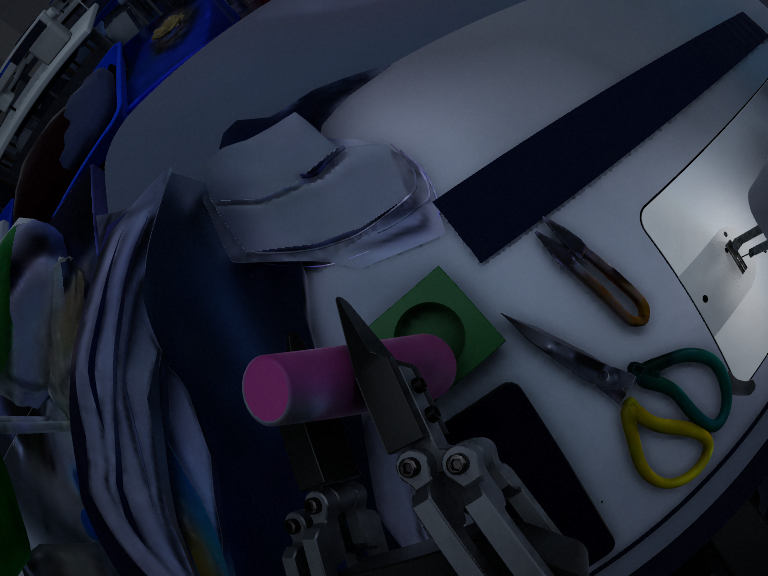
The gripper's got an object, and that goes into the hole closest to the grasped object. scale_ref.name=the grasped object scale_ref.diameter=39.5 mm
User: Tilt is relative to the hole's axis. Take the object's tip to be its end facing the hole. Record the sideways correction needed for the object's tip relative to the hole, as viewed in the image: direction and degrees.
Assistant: Left, 12°

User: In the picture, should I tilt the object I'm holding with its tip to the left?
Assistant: Yes

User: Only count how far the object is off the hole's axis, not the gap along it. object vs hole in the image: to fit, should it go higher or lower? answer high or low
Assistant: high

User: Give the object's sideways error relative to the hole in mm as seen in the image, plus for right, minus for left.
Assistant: -2.7 mm

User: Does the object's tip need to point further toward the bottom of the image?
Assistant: Yes

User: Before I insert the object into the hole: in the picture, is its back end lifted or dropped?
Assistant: Dropped
